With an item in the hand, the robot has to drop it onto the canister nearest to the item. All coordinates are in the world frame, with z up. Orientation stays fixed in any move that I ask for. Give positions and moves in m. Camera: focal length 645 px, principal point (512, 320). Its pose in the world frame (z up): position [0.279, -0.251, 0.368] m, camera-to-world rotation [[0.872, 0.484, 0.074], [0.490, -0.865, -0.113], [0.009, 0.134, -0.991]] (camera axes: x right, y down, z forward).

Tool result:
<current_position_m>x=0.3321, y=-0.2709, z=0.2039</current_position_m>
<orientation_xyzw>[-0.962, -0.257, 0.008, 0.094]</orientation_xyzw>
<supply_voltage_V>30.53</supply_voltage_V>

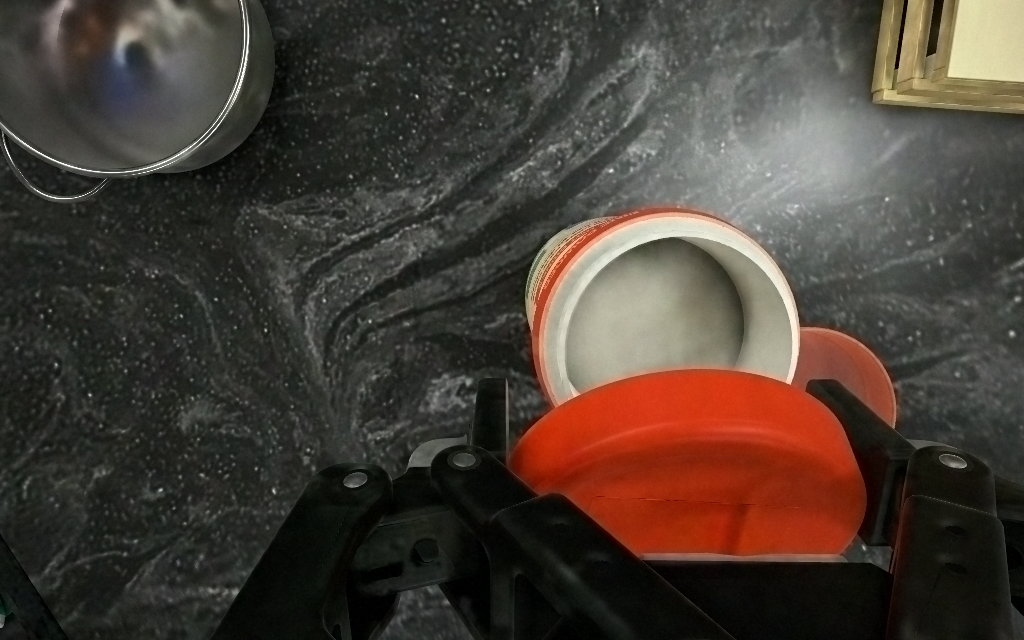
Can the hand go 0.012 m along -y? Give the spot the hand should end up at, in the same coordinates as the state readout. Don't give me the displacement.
x=0.3321, y=-0.2829, z=0.2039
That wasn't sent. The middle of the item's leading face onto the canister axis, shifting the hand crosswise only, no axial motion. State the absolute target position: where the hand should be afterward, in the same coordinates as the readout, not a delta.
x=0.3290, y=-0.2458, z=0.2039
